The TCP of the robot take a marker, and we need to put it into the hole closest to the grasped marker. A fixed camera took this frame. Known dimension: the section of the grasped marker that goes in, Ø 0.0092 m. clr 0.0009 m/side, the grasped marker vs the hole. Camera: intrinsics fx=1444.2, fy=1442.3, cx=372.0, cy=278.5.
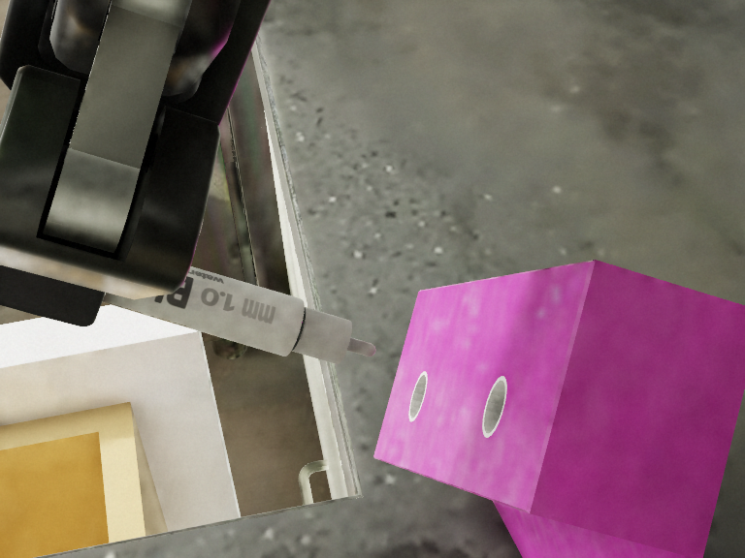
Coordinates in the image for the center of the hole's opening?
(494, 406)
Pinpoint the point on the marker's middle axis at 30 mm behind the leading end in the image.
(235, 310)
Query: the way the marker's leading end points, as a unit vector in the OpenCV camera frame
[0.92, 0.29, 0.26]
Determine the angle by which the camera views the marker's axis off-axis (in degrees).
74°
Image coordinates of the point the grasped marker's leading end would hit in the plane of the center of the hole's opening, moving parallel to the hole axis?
(488, 384)
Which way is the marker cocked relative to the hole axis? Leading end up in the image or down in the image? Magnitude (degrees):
Down, 1°
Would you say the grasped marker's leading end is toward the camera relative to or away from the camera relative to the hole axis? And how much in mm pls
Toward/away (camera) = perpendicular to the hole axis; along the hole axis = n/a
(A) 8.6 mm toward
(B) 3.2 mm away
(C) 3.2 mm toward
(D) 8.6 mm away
D
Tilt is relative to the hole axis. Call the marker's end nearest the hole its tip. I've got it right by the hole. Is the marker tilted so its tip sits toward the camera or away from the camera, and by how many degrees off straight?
Tip away from the camera, 4°
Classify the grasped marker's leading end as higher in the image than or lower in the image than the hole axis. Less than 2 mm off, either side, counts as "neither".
Higher
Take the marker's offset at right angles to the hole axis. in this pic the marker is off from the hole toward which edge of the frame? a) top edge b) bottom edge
a
